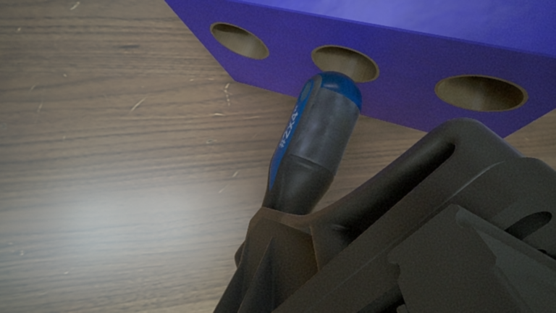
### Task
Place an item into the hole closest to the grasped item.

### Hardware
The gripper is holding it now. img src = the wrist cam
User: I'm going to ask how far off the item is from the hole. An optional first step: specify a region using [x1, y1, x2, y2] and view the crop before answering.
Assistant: [210, 10, 460, 260]
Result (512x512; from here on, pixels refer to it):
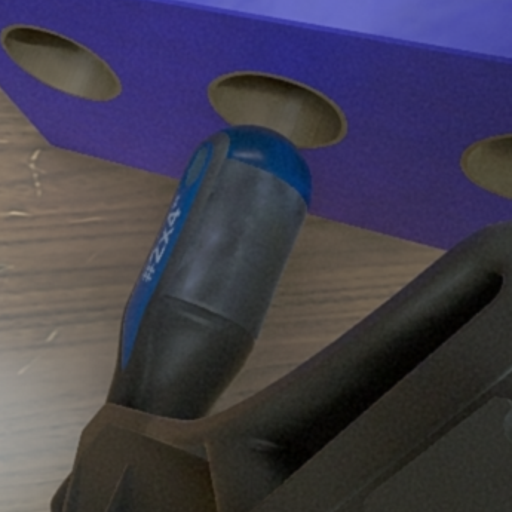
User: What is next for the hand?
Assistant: Tilt the item's back end 2° right and 3° away from the camera, pivoting on its leading end. Shift the item 2 mm towards the camera. Then slide it straight in.
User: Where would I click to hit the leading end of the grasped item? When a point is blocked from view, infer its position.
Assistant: (267, 138)
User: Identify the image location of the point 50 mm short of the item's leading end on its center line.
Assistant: (197, 309)
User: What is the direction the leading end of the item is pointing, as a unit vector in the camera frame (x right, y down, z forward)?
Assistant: [0.39, -0.91, 0.16]
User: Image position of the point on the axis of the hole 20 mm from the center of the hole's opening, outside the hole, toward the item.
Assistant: (250, 181)
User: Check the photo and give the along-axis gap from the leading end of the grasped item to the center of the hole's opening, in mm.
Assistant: 7 mm
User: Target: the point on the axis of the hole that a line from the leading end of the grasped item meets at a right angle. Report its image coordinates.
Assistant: (267, 135)
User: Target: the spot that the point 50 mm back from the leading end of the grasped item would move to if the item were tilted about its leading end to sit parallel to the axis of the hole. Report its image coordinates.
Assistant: (203, 313)
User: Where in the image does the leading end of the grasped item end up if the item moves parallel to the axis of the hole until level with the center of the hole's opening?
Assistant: (275, 116)
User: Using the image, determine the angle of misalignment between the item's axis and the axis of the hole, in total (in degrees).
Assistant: 4°
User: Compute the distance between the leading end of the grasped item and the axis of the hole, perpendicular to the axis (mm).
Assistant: 2 mm
